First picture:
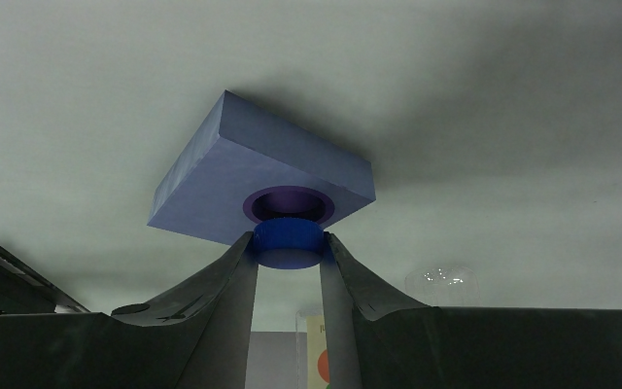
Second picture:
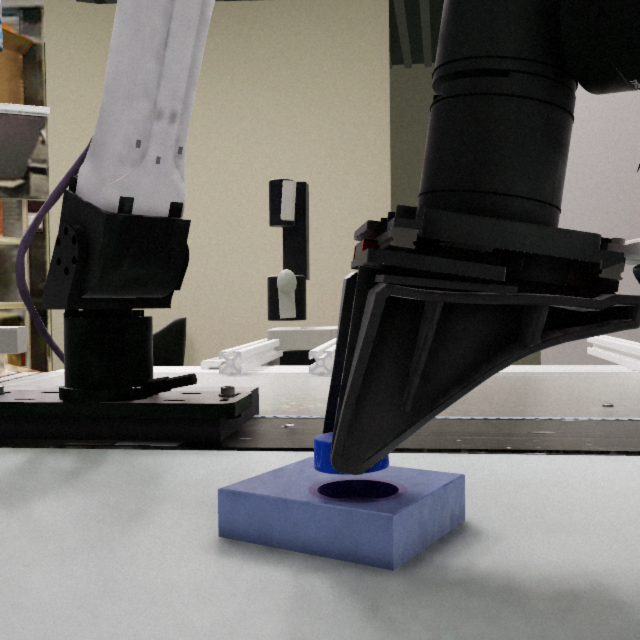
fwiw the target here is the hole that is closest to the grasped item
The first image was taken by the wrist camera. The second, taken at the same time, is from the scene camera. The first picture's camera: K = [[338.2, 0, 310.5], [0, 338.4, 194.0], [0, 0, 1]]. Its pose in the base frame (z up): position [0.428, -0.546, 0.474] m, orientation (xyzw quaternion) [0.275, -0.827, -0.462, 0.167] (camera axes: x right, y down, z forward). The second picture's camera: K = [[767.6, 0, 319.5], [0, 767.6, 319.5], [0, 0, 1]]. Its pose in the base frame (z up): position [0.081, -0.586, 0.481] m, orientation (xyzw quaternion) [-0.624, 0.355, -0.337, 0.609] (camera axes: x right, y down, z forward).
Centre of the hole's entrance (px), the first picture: (289, 210)
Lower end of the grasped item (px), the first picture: (289, 232)
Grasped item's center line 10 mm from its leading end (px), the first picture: (288, 254)
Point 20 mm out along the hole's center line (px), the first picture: (288, 252)
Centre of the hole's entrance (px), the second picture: (357, 489)
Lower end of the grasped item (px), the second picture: (351, 466)
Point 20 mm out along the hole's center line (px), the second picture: (357, 440)
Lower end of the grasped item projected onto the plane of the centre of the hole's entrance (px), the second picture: (352, 489)
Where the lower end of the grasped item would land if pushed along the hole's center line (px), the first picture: (289, 212)

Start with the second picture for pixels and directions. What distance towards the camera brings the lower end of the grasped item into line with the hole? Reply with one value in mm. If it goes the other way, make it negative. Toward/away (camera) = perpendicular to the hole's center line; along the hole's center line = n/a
-0.3

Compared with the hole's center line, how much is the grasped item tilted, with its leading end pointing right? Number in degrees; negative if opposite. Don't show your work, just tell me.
+2

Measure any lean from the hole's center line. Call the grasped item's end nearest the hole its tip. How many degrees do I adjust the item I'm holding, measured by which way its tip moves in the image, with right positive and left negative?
-2°

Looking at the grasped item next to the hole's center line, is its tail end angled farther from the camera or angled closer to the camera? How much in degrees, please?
0°

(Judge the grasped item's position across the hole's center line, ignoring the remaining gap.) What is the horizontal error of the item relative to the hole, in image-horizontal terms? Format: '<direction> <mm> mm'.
left 2.4 mm

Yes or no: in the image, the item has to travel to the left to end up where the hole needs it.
No

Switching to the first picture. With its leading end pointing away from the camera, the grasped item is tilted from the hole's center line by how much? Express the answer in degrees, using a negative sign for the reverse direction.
-2

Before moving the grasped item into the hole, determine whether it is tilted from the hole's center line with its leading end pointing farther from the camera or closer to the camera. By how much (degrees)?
Closer, 2°
